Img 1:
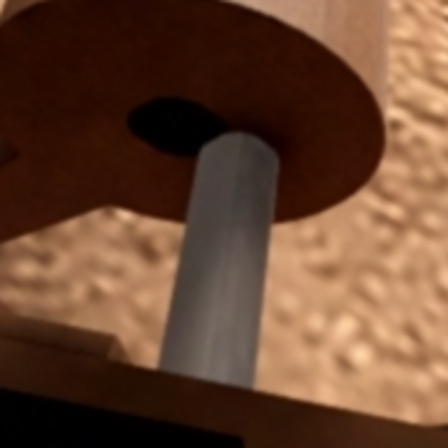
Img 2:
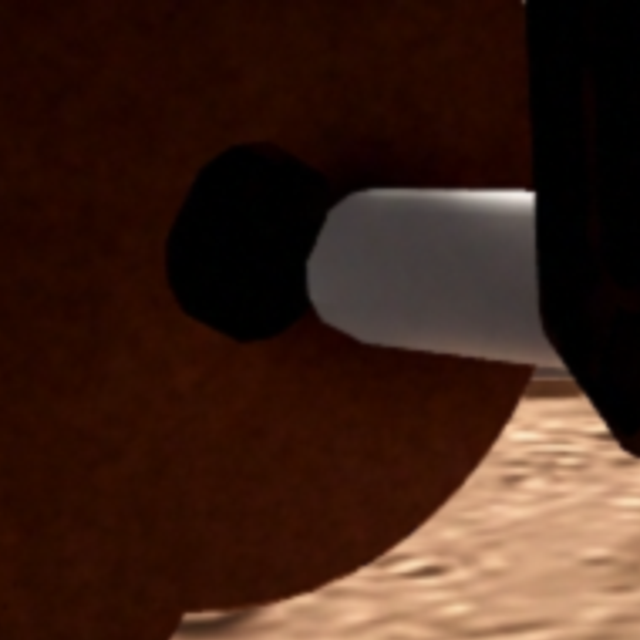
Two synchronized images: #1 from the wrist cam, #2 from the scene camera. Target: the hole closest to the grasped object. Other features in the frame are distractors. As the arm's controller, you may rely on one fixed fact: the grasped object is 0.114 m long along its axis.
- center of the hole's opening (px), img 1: (178, 128)
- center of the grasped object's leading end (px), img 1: (238, 159)
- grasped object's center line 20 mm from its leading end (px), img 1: (220, 278)
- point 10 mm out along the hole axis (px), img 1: (164, 187)
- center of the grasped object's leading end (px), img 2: (371, 266)
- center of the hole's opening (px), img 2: (254, 243)
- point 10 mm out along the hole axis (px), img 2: (312, 263)
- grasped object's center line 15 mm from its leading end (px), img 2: (463, 273)
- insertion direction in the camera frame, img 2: [-0.49, -0.30, 0.82]
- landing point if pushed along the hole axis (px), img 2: (365, 264)
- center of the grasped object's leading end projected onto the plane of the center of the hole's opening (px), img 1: (239, 153)

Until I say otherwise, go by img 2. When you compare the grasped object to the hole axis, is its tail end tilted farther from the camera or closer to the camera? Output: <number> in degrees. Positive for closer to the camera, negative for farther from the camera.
4

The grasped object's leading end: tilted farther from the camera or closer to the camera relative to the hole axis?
farther

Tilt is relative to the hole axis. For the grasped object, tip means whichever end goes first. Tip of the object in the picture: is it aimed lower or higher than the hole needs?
lower

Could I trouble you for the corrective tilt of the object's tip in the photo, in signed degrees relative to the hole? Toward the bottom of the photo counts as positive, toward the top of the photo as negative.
-7°

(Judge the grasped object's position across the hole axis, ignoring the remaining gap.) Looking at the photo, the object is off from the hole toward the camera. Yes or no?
No

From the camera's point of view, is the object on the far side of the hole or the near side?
The far side

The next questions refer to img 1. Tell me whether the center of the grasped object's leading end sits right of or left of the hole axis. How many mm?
10.3 mm right

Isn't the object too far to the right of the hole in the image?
Yes
